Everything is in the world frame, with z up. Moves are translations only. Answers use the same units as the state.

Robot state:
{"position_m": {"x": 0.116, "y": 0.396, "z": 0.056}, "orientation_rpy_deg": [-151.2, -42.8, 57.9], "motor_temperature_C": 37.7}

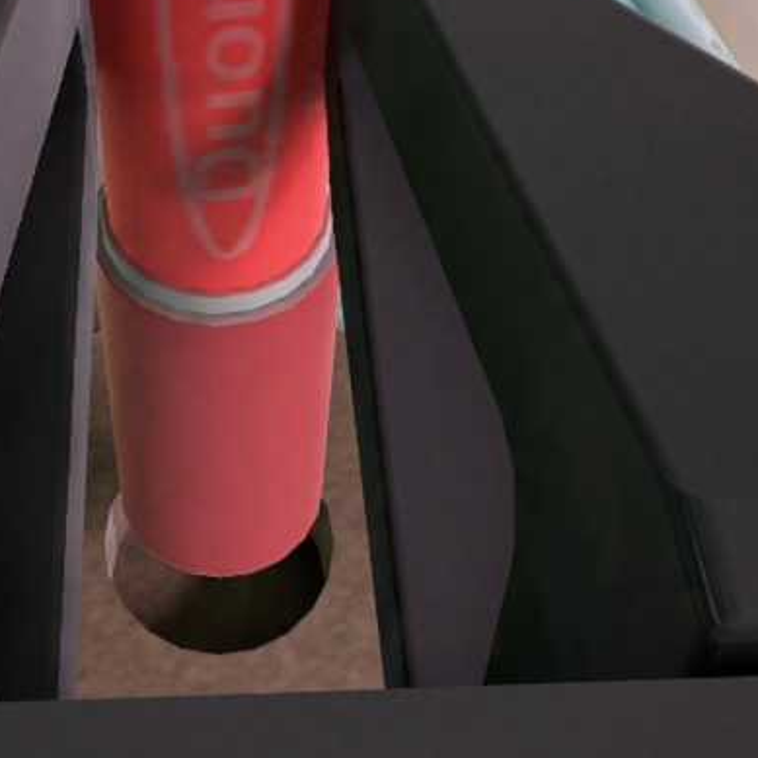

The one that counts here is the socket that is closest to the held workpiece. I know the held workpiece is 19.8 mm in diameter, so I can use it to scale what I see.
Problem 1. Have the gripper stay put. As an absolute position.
{"x": 0.116, "y": 0.396, "z": 0.056}
